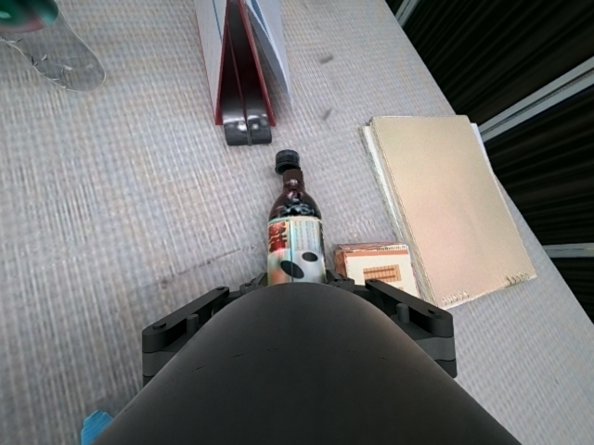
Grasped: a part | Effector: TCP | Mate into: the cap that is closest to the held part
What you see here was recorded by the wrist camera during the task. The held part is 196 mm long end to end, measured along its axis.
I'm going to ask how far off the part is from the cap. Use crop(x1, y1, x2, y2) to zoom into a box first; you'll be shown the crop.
crop(230, 120, 340, 230)
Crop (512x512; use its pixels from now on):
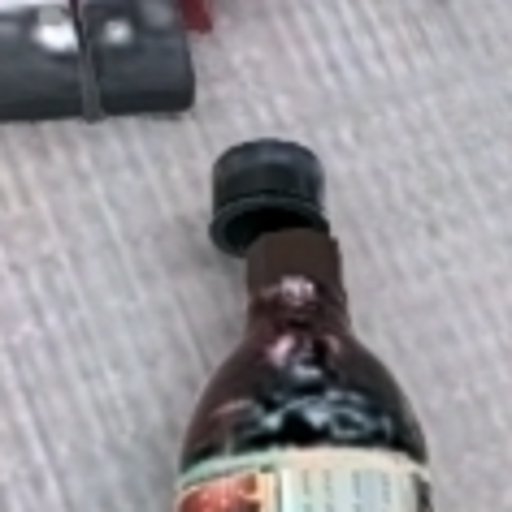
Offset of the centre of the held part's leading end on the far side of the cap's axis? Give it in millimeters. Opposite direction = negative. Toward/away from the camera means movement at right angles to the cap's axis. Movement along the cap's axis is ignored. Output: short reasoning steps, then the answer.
Leading end at (294, 253), cap at (270, 233)
Gap along the axis ≈ 5.7 mm
Pushed straight in, it lands at (293, 233)
Its miss has a component of 0.7 px further from the camera
Scale that way ≈ 2.02 px/mm
Offset = 0.7 / 2.02 = 0.3 mm
Final answer: 0.3
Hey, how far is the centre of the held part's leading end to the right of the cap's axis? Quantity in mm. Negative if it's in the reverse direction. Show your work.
Leading end at (294, 253), cap at (270, 233)
Gap along the axis ≈ 5.7 mm
Pushed straight in, it lands at (293, 233)
Its miss has a component of 23.5 px to the right
Scale that way ≈ 3.89 px/mm
Offset = 23.5 / 3.89 = 6.0 mm
Final answer: 6.0
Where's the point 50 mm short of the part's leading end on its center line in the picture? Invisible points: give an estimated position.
(302, 440)
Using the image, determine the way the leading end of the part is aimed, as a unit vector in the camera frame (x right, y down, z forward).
[-0.04, -0.97, 0.22]
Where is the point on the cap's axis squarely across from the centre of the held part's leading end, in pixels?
(270, 253)
